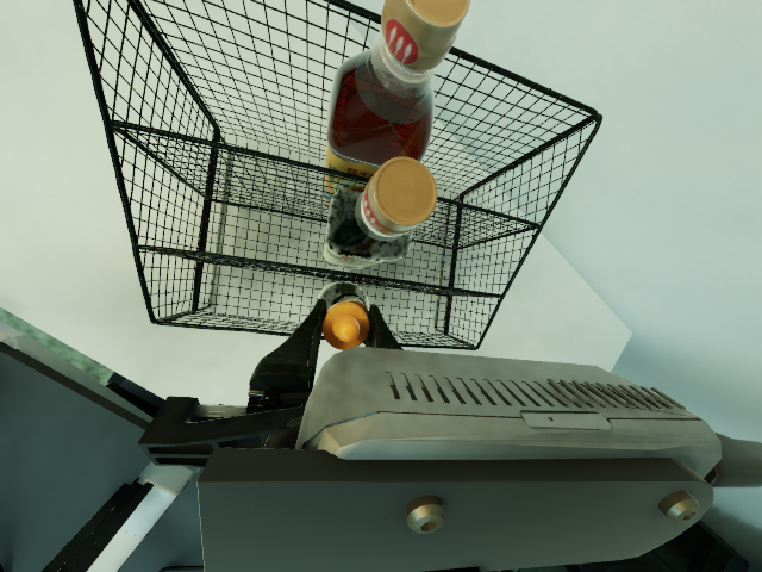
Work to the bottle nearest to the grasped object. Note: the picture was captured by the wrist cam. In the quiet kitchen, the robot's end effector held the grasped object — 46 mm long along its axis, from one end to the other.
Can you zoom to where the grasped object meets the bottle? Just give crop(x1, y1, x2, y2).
crop(280, 270, 400, 390)
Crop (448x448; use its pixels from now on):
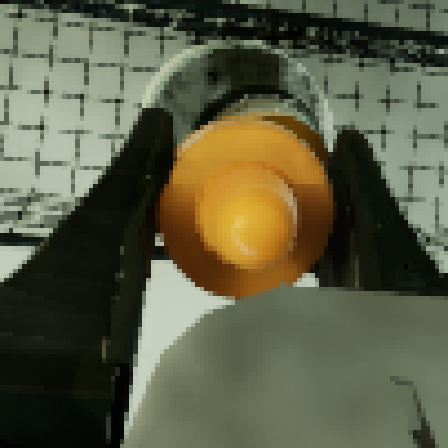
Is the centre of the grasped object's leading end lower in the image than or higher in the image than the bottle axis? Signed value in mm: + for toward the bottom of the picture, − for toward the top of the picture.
1
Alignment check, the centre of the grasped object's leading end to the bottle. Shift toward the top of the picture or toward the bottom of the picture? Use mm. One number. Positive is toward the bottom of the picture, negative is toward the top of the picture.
-1
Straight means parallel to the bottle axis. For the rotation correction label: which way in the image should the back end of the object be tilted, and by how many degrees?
Right, 3.3°
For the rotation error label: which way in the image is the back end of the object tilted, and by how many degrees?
Left, 3.3°
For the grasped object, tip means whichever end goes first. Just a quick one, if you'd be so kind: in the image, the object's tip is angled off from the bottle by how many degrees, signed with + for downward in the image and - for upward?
+4.1°
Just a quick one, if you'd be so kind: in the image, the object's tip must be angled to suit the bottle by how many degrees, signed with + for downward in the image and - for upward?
-4.1°
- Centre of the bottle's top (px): (274, 173)
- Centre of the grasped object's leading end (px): (242, 201)
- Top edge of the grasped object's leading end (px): (241, 117)
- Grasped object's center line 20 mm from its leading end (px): (249, 213)
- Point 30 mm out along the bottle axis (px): (298, 196)
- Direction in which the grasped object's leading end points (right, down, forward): [-0.20, 0.05, 0.98]
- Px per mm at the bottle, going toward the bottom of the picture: 4.6
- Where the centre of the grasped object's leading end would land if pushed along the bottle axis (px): (229, 181)
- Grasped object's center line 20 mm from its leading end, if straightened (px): (255, 221)
